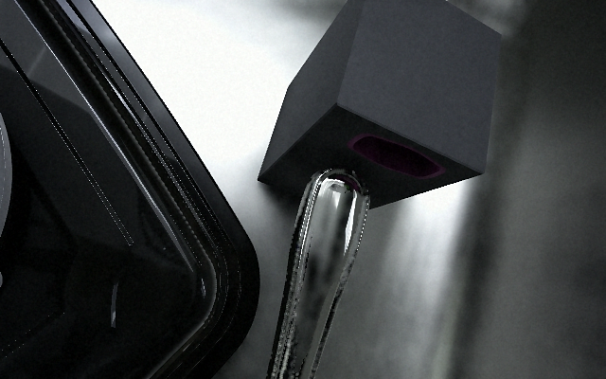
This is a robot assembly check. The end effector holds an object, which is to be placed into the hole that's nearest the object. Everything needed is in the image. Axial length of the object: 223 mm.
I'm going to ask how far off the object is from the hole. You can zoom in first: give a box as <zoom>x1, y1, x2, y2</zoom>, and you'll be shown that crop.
<zoom>220, 59, 540, 379</zoom>
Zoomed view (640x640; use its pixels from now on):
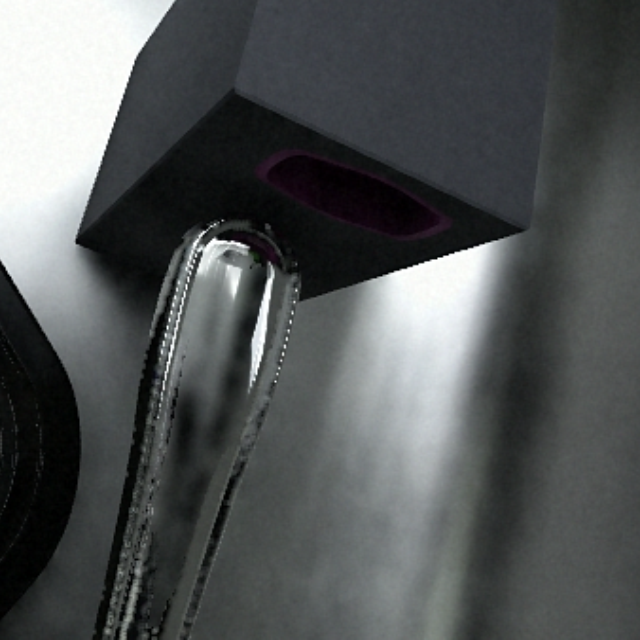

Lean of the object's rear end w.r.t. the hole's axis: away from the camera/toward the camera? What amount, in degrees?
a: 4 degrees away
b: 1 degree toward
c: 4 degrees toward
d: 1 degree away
a

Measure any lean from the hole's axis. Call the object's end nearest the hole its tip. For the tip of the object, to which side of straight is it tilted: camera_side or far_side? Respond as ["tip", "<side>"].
["tip", "camera_side"]

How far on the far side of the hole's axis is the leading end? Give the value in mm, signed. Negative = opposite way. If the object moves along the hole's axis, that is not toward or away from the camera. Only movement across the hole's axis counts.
9.6

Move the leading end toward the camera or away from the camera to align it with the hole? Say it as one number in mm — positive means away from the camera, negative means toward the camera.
-9.6
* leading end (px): (251, 218)
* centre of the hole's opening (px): (352, 198)
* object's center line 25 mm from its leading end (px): (209, 376)
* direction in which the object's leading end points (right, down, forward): [0.27, -0.93, 0.25]
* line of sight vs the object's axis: 71 degrees
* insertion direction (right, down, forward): [0.26, -0.91, 0.32]
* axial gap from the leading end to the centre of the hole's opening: 2.1 mm
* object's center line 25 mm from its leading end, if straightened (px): (211, 375)
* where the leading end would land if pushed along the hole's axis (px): (254, 206)
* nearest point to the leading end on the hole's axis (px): (350, 211)
